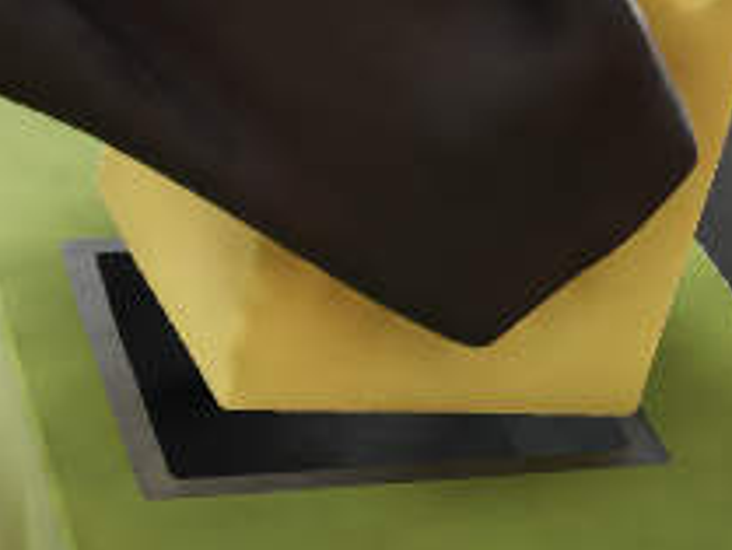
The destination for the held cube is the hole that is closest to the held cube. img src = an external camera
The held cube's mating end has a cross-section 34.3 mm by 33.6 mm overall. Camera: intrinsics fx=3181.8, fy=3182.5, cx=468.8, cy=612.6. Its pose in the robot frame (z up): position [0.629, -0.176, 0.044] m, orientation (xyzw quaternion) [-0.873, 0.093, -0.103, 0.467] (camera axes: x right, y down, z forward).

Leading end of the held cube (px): (358, 302)
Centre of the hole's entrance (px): (350, 348)
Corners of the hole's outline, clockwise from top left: (89, 251), (507, 237), (635, 454), (171, 479)
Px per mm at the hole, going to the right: 13.2
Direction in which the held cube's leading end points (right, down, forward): [-0.24, 0.83, 0.51]
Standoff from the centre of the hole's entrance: 4.1 mm
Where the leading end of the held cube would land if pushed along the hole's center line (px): (354, 349)
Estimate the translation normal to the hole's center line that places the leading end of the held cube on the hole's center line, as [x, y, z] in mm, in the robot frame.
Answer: [-0.2, 0.2, 0.0]
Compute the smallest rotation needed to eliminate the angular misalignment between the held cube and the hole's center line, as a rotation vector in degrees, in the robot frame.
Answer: [-1, -9, 0]
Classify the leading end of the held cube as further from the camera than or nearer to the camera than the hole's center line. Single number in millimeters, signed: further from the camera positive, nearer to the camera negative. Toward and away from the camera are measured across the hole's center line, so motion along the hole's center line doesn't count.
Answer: -0.1
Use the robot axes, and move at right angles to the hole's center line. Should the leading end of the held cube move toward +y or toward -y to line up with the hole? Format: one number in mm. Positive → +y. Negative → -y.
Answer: 0.2
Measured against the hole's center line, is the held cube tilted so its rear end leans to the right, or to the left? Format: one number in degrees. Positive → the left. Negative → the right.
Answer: -8
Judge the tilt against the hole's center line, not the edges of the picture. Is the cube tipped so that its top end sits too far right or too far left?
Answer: right
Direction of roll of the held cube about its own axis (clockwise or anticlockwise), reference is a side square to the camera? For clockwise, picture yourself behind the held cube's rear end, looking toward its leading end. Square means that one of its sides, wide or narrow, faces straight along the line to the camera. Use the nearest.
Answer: Anticlockwise
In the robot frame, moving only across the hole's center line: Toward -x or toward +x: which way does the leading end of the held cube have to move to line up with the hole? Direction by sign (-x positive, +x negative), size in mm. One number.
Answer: 0.2
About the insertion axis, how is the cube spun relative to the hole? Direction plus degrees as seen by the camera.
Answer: CCW 6°
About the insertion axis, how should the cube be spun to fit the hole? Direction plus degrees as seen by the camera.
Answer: CW 6°
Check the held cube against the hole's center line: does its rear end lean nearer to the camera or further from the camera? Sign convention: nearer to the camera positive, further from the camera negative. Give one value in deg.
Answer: -2
